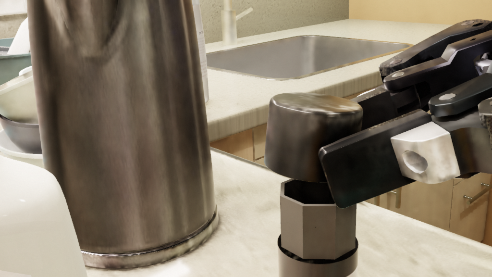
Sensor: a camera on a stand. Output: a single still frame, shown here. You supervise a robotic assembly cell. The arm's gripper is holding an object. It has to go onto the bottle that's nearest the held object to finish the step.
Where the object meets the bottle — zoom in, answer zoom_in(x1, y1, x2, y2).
zoom_in(230, 70, 390, 230)
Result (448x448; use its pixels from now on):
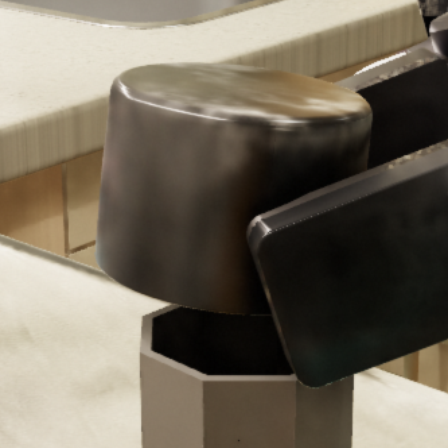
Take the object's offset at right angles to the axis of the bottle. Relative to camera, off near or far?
Far
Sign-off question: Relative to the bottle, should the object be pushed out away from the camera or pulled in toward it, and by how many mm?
In toward the camera, 6 mm
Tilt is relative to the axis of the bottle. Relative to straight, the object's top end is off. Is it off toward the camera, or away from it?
away
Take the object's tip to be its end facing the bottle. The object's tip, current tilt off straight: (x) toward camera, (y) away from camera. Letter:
x
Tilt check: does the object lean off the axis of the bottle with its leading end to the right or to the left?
Left
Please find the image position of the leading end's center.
[222, 269]
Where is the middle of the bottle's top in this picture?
[244, 333]
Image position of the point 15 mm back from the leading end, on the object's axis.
[235, 159]
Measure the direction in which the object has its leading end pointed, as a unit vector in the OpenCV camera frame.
[-0.08, 0.95, 0.29]
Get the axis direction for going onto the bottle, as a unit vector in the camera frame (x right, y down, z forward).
[0.04, 0.94, 0.33]
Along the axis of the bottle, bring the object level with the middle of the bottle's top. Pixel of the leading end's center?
[222, 313]
